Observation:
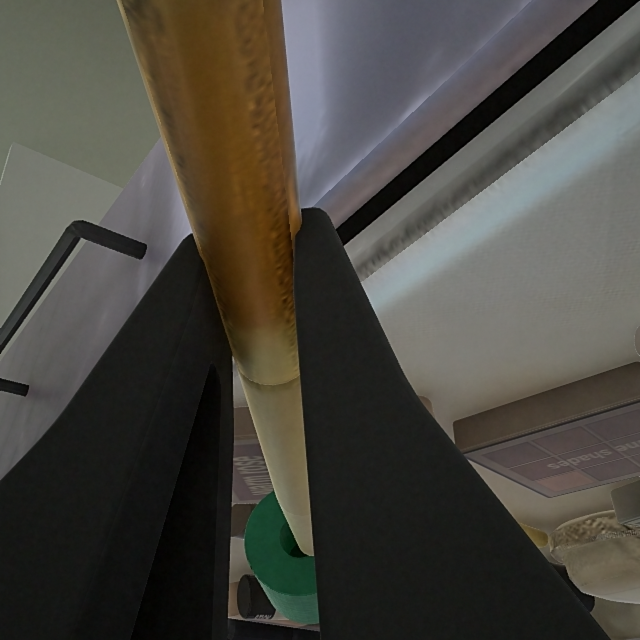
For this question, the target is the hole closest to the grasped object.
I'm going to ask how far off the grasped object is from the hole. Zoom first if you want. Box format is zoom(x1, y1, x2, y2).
zoom(240, 470, 410, 640)
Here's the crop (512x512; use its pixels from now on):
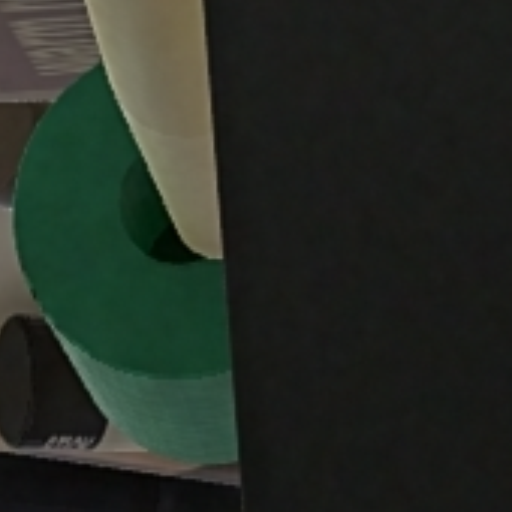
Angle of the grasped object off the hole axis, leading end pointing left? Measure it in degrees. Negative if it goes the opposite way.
-1.4
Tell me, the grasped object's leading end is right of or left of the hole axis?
right
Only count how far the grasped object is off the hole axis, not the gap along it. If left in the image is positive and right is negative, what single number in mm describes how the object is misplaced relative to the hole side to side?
-4.8 mm
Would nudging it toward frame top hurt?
No
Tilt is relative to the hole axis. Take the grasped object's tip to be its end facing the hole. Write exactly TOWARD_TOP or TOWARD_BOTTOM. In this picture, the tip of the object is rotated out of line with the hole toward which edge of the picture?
TOWARD_BOTTOM
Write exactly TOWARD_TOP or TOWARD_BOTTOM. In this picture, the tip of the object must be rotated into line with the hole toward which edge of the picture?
TOWARD_TOP
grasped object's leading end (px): (221, 216)
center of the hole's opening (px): (178, 200)
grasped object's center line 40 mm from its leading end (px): (167, 5)
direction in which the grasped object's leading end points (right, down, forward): [0.07, 0.59, 0.81]
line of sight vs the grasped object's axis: 18.4°
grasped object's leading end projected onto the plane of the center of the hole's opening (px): (233, 272)
